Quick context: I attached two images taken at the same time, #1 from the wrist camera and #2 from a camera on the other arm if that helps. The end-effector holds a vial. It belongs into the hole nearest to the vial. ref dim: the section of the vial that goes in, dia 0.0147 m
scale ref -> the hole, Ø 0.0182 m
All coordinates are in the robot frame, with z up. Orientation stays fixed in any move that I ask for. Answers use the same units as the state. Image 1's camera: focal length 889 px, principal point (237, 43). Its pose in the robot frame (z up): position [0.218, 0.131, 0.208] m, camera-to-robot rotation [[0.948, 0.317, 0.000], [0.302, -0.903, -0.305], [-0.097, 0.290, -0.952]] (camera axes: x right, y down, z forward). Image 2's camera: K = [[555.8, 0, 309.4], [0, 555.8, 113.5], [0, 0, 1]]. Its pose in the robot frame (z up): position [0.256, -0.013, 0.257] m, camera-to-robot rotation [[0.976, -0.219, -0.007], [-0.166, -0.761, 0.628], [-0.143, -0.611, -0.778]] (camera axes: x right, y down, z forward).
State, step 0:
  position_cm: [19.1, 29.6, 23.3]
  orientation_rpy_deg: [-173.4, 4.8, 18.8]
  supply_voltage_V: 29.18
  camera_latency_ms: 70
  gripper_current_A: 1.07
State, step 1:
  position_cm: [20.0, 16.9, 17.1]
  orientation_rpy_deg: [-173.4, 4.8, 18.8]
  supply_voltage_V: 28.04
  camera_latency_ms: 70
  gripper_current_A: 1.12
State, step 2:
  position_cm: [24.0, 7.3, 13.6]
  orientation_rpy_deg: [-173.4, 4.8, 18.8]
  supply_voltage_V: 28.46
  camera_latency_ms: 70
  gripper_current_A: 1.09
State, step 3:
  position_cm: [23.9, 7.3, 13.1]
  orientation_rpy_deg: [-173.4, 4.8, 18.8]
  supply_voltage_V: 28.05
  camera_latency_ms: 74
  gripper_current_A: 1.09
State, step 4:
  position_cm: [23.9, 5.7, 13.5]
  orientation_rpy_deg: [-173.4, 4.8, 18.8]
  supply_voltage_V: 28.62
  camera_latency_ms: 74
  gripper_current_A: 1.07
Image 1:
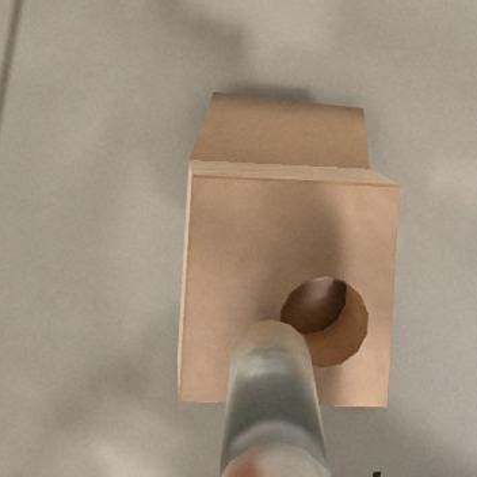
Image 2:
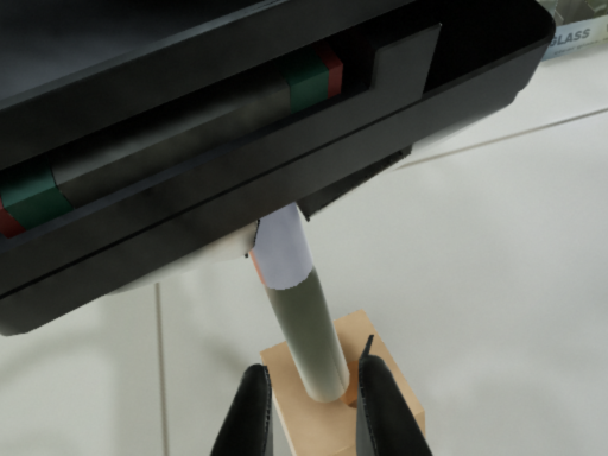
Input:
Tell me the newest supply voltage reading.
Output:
28.62 V

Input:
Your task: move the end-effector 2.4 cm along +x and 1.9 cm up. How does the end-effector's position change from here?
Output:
[2.4, 0.0, 1.9]

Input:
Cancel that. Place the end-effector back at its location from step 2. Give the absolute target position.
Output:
[24.0, 7.3, 13.6]
